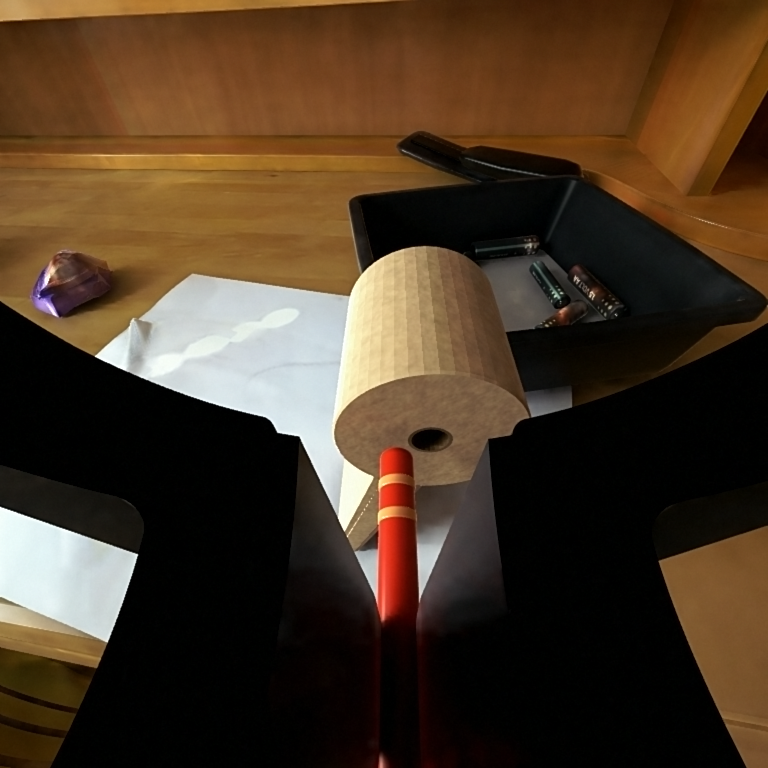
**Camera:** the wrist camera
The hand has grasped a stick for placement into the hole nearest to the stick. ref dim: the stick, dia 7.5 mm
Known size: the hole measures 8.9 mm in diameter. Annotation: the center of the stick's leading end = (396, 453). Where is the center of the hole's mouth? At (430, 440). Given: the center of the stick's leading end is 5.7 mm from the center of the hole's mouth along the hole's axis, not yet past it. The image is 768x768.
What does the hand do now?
Shift the stick 7.8 mm right and 4.0 mm away from the camera. Then push it straight in.
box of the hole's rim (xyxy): [411, 429, 449, 450]
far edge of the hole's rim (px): (430, 450)
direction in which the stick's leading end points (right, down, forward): [0.01, -0.75, 0.66]
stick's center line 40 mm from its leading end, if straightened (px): (397, 684)
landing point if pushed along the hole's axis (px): (396, 431)
